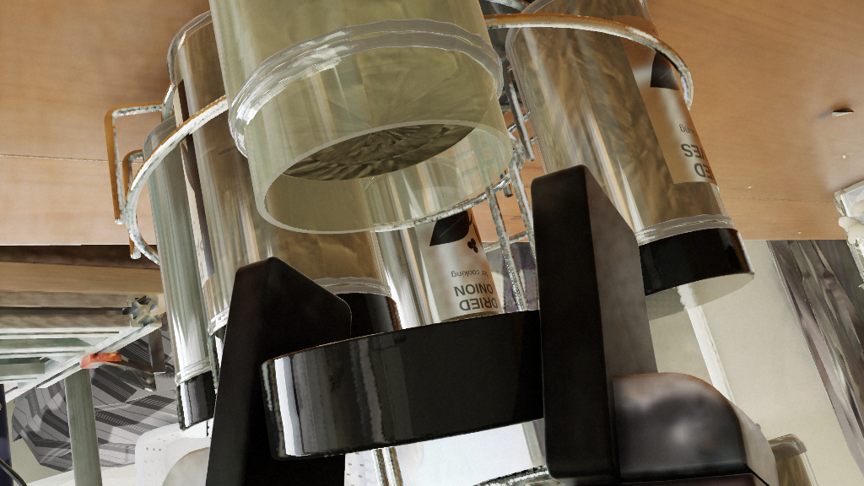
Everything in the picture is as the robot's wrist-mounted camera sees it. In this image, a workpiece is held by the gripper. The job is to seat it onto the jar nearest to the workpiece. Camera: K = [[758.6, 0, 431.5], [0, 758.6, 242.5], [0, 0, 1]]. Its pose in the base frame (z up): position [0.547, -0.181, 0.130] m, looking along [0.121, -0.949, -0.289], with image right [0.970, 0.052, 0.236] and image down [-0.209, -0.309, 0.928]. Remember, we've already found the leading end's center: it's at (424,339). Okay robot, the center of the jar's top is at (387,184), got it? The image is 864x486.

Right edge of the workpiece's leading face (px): (583,311)
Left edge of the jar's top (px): (258,215)
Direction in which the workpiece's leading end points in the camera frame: [-0.17, -0.97, 0.19]
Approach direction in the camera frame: [-0.24, -0.93, 0.29]
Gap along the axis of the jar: 25.7 mm
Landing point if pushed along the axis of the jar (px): (383,171)
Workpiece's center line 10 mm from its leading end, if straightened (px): (441,410)

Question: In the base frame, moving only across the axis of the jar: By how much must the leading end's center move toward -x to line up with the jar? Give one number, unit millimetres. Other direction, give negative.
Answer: -0.5

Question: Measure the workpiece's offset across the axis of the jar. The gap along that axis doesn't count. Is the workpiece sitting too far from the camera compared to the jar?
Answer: No

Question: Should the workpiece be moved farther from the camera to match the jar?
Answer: Yes

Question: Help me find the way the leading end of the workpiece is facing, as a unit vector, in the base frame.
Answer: [0.06, 0.11, -0.99]

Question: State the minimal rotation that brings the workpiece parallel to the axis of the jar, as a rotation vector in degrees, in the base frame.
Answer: [-6, 4, 0]

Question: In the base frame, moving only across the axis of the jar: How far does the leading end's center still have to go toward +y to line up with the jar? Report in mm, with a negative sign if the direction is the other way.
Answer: -5.1

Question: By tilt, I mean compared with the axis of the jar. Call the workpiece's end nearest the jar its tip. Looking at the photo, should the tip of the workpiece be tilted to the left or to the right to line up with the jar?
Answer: To the left.

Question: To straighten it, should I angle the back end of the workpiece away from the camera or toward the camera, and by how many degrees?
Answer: Toward the camera, 6.0 degrees

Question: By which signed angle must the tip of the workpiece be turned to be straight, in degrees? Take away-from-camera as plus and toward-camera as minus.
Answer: +6.0°
